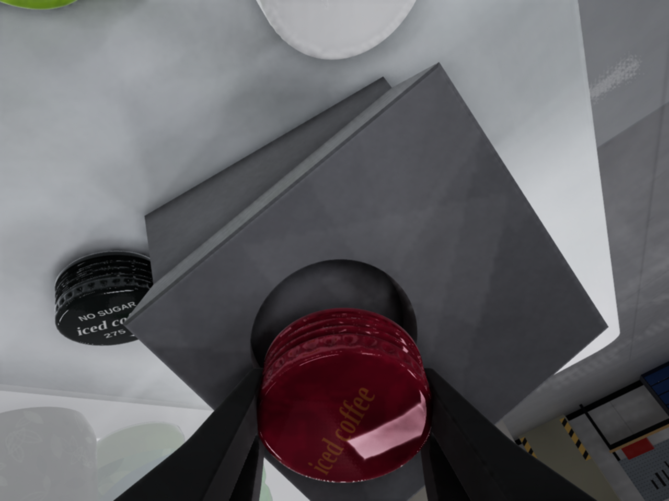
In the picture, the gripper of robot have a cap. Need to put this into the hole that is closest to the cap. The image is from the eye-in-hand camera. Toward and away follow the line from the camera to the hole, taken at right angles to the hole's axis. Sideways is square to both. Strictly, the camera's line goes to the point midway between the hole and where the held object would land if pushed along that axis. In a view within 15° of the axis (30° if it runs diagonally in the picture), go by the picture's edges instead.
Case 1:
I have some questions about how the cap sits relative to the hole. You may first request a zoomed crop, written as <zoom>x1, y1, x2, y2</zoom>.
<zoom>200, 120, 560, 480</zoom>
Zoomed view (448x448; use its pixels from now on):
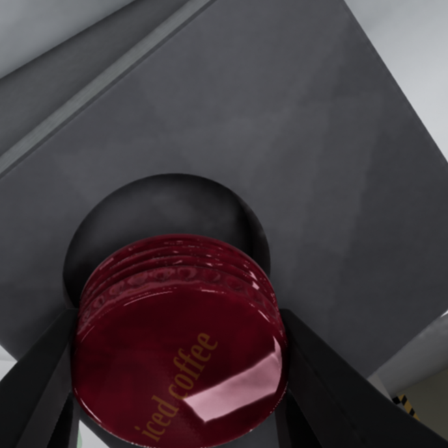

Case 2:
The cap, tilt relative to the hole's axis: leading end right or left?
right

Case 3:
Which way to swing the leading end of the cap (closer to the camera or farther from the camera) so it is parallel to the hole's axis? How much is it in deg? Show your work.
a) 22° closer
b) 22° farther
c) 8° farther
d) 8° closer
Leading end at (177, 311)
10 mm back along its center line: (179, 348)
If it were straight, that would be at (189, 336)
The difference has a component of 7.0 px farther from the camera
At about 4.94 px/mm, that's 7.0 / 4.94 = 1.4 mm
Its tail end leans asin(1.4 / 10) = 8° that way, so its leading end points closer to the camera
Final answer: c

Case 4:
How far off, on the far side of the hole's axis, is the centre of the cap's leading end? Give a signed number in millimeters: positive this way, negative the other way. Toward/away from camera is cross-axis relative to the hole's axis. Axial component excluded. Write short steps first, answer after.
Leading end at (177, 311), hole at (170, 276)
Gap along the axis ≈ 5.2 mm
Pushed straight in, it lands at (172, 300)
Its miss has a component of 21.9 px farther from the camera
Scale that way ≈ 4.45 px/mm
Offset = 21.9 / 4.45 = 4.9 mm
Final answer: 4.9
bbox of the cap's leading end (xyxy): [80, 229, 274, 382]
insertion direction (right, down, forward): [-0.19, -0.18, 0.96]
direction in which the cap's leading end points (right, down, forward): [-0.01, -0.42, 0.91]
